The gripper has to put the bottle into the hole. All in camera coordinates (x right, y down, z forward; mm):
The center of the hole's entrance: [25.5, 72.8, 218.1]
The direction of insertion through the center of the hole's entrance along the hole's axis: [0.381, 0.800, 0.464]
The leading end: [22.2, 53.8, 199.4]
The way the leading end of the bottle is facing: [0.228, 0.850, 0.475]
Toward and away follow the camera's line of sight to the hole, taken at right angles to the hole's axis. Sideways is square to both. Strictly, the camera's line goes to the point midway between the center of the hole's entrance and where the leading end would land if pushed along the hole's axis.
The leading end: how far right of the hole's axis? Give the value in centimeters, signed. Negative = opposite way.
0.49
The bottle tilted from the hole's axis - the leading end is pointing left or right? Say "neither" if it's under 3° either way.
Left
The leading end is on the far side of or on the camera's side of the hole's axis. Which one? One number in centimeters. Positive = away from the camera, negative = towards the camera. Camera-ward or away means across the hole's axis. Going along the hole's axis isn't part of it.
-0.81
